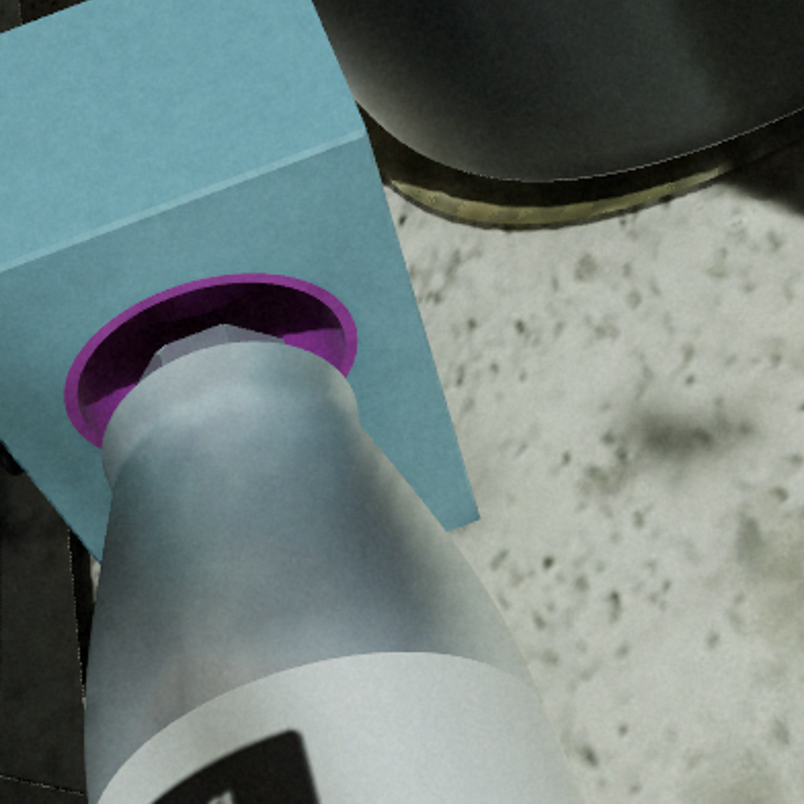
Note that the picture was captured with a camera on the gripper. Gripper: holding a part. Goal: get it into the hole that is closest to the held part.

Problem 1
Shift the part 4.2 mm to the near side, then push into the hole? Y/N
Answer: No. That move goes the wrong way. Swing the part's tail end 10° to the far side, pivoting on its leading end. Shift the part 4.2 mm to the far side. Then guide it straight in.
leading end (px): (217, 389)
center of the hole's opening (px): (213, 374)
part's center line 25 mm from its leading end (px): (251, 518)
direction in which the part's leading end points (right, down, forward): [-0.22, -0.64, 0.74]
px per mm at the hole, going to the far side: 3.9
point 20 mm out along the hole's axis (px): (245, 485)
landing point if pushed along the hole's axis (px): (208, 358)
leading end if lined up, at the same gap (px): (222, 405)
